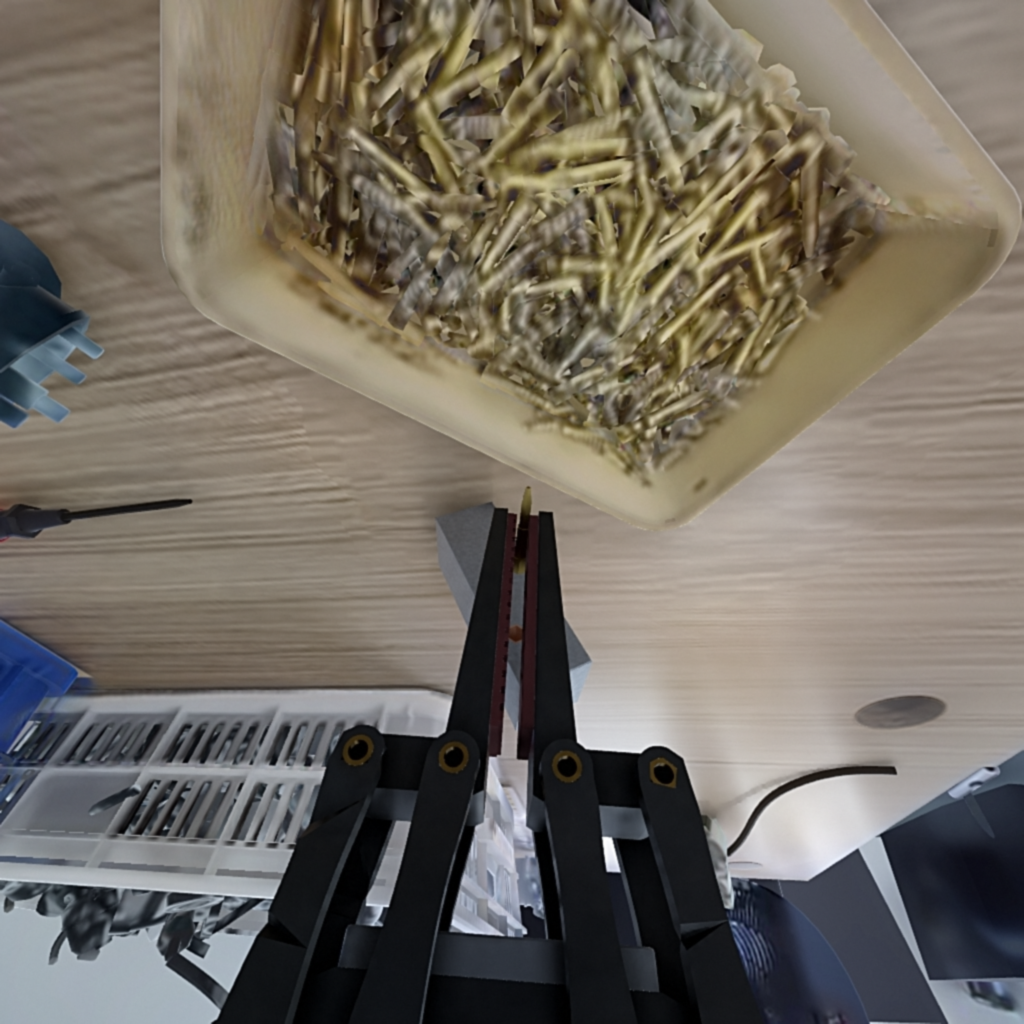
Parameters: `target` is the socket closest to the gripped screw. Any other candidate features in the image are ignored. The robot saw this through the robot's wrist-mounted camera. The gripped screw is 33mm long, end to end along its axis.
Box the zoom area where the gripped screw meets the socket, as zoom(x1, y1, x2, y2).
zoom(430, 490, 660, 720)
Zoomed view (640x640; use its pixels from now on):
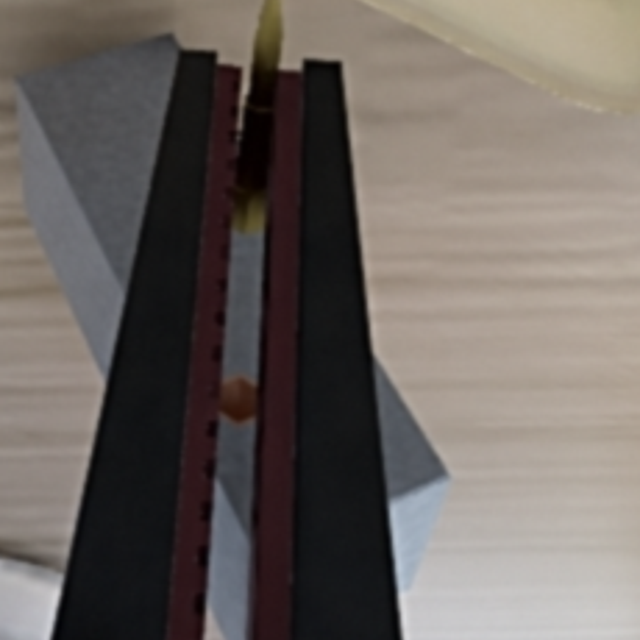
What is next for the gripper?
Tilt the gripped screw's tail end 16.0 degrees to the near side, pivoting on its leading end. Shift the gripped screw 2 mm right and 7 mm to the near side. Then slide it straight in.
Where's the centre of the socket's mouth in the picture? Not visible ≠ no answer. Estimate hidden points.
x=239, y=399
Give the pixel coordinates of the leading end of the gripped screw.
x=246, y=220
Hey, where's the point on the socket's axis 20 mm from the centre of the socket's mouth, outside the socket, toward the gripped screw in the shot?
x=250, y=320
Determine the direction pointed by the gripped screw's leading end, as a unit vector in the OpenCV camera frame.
[-0.09, 0.87, 0.49]
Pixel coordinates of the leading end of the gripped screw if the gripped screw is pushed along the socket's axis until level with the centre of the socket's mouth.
x=230, y=354
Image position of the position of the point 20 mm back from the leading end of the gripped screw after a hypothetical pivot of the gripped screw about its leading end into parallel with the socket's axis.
x=258, y=116
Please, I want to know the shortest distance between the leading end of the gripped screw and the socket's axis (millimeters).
8 mm
